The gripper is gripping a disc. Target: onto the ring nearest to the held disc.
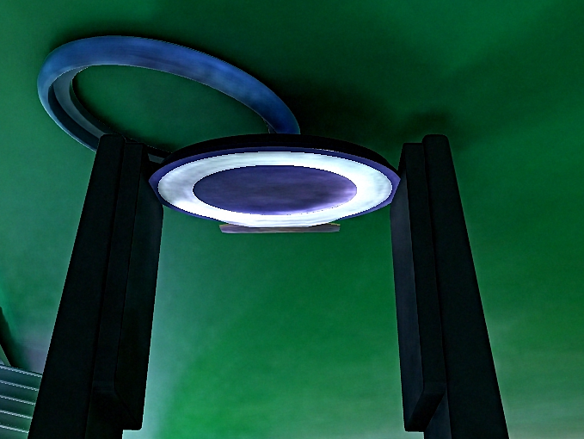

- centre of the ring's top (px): (166, 132)
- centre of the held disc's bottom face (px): (276, 189)
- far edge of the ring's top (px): (162, 180)
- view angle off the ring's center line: 65.5°
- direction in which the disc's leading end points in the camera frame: [0.00, -0.96, 0.29]
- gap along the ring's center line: 7.4 mm
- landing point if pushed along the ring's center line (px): (284, 153)
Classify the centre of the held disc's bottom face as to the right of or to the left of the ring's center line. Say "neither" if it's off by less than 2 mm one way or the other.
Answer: right
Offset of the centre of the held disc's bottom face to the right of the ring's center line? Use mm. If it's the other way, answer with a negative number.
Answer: 22.1
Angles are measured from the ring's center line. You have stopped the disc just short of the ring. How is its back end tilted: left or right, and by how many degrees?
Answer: Right, 11.9°
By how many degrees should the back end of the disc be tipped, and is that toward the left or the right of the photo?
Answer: 11.9°, toward the left.
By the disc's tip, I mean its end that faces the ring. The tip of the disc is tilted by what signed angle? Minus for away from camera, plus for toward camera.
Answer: +3.2°
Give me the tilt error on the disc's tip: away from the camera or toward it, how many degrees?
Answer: Toward the camera, 3.2°
